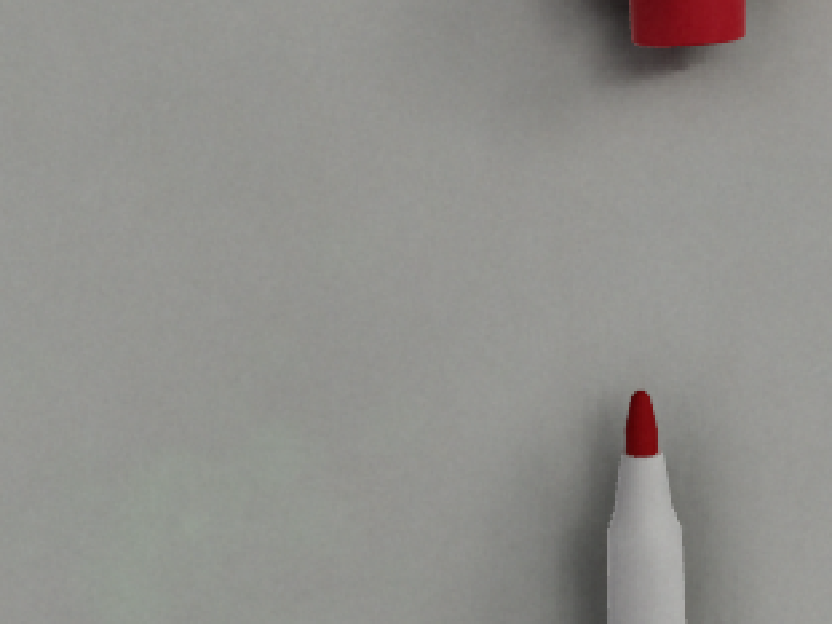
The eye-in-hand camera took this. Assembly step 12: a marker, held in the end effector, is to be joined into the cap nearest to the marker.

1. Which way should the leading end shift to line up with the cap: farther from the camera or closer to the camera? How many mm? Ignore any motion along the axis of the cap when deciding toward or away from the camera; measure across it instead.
Can't tell exactly from this view: somewhere between 6.0 mm closer and 5.0 mm farther. A closer look or another angle would help.
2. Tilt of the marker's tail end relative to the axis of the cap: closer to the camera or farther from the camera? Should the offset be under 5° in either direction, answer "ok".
ok
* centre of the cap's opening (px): x=688, y=40
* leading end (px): x=640, y=390
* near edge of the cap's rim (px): x=690, y=45
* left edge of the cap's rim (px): x=639, y=43
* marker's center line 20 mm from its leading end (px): x=645, y=569
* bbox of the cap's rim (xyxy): [639, 34, 738, 46]
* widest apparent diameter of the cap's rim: 99 px
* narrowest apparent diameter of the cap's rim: 10 px
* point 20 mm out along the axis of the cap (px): x=694, y=245
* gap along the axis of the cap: 34.2 mm
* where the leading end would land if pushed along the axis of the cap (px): x=625, y=47
